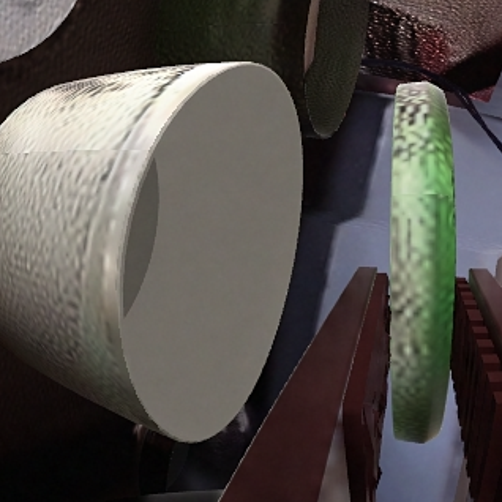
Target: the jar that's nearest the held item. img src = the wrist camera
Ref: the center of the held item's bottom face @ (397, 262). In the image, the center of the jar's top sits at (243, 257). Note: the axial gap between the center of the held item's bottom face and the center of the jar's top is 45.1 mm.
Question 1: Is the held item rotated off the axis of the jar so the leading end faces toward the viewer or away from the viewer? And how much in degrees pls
away, 1.0 deg

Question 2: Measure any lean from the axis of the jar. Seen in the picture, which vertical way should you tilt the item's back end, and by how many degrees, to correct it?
Down, 10.5°

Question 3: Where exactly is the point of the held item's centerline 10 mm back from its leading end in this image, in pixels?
(426, 262)

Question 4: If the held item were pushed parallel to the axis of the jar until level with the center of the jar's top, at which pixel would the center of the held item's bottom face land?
(275, 239)

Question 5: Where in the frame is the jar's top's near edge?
(119, 245)

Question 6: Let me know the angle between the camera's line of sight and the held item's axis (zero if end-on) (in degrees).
88.5 deg

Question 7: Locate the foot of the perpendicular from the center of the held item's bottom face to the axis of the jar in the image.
(392, 285)

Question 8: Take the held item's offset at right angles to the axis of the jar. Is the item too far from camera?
Yes
